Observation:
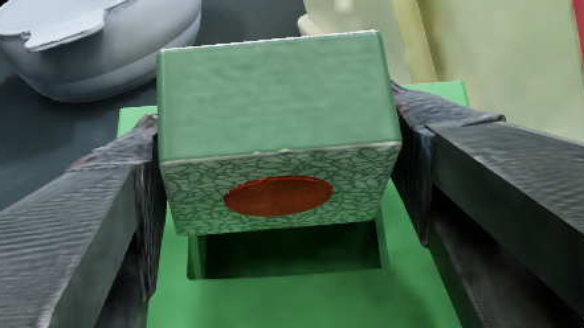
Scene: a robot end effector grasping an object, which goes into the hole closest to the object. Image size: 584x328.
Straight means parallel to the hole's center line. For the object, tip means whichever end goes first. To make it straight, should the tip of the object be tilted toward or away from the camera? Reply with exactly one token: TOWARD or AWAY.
TOWARD

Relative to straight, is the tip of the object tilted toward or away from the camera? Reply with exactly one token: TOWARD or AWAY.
AWAY

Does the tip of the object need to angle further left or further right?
Further right

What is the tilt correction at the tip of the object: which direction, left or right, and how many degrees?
Right, 3.6°

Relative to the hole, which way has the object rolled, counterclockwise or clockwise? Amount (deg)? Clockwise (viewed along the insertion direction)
2.9 degrees counterclockwise

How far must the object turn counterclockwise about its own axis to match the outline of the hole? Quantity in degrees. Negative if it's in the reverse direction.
-2.9

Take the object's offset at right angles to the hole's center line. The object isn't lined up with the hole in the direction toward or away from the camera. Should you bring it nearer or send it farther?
Nearer

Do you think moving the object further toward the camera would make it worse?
No

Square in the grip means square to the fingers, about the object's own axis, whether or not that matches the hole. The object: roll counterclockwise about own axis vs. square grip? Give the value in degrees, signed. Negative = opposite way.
-0.9

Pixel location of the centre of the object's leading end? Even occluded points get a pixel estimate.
(270, 175)

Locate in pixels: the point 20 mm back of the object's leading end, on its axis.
(270, 135)

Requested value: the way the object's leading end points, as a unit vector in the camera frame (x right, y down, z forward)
[0.02, 0.52, 0.85]

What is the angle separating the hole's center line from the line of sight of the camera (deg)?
28.3

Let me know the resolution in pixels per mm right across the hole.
5.0

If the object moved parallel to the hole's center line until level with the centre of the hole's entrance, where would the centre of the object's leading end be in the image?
(274, 199)

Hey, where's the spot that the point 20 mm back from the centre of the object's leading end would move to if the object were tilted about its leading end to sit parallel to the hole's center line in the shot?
(260, 115)
